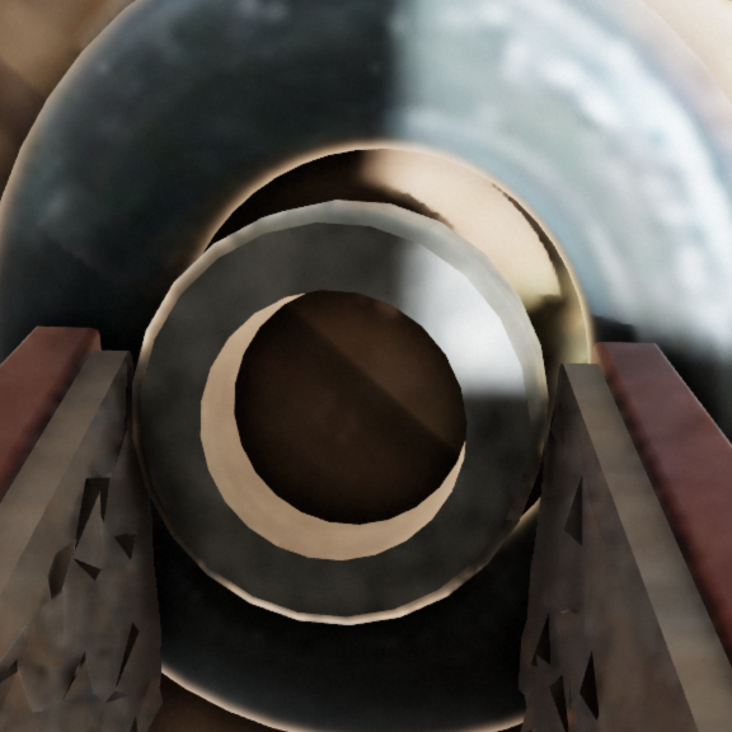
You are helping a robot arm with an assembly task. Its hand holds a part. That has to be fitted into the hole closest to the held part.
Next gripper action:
It's lined up and straight, so slide it straight in.
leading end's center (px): [351, 408]
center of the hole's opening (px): [371, 381]
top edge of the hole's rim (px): [370, 78]
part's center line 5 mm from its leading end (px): [340, 420]
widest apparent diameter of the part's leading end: 398 px
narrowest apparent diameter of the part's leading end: 386 px
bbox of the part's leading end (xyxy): [160, 199, 548, 595]
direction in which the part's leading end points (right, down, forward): [0.09, -0.32, 0.94]

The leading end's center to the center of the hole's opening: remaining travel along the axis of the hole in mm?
Can't tell exactly from nearly end-on: about 0 to 10 mm. A side view would help.
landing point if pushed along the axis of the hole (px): [356, 401]
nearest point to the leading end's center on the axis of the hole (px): [366, 387]
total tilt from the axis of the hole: 0.4 degrees
